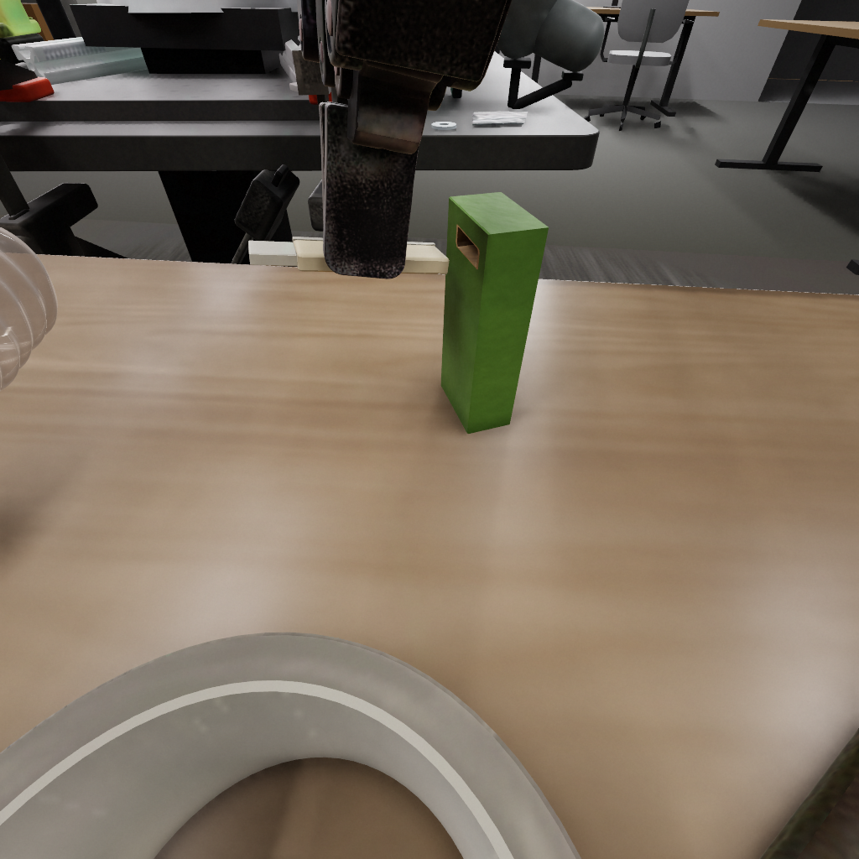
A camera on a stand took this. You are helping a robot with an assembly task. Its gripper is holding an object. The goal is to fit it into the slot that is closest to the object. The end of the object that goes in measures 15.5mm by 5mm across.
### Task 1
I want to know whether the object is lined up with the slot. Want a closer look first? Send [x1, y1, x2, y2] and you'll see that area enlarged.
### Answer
[200, 60, 530, 390]
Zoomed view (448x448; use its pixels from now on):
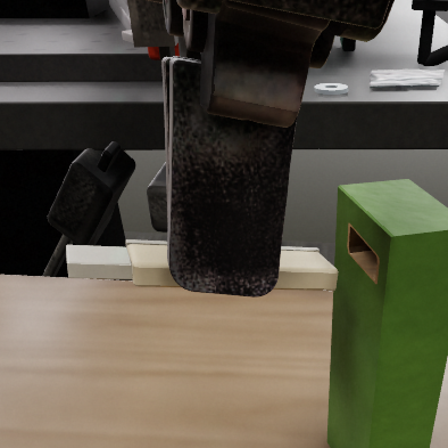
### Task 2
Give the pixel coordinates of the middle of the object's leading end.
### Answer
(327, 268)
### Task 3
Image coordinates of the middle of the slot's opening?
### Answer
(362, 252)
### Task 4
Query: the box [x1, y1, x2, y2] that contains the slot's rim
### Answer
[348, 226, 377, 279]
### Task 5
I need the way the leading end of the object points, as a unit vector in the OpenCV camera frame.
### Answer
[0.94, -0.10, 0.33]
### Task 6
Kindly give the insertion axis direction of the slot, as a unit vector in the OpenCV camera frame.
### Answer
[0.95, -0.21, 0.23]
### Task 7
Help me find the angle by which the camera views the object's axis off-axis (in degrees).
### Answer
68.8°
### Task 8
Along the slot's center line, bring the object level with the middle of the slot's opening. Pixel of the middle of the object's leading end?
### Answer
(354, 265)
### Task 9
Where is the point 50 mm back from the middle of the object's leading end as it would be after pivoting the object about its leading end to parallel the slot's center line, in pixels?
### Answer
(102, 297)
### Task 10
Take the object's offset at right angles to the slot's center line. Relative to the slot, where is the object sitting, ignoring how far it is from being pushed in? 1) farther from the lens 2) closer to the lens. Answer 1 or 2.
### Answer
1
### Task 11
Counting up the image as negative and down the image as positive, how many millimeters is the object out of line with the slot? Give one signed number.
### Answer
+2 mm
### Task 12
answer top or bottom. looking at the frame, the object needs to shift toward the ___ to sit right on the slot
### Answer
top
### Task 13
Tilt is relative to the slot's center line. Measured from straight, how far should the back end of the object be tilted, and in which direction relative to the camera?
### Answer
2.9°, away from the camera
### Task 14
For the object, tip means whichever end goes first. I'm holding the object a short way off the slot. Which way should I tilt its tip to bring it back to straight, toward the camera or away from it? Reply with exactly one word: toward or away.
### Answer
toward
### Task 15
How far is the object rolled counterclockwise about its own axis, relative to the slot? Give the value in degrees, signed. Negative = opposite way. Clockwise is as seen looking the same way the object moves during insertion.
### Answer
5.7
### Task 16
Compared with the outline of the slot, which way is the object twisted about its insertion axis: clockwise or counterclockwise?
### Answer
It's twisted counterclockwise.
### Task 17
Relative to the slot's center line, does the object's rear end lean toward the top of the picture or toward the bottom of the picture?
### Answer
up
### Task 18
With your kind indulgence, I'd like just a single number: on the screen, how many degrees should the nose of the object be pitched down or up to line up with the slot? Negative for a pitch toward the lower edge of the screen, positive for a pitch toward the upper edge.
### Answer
+7.9°
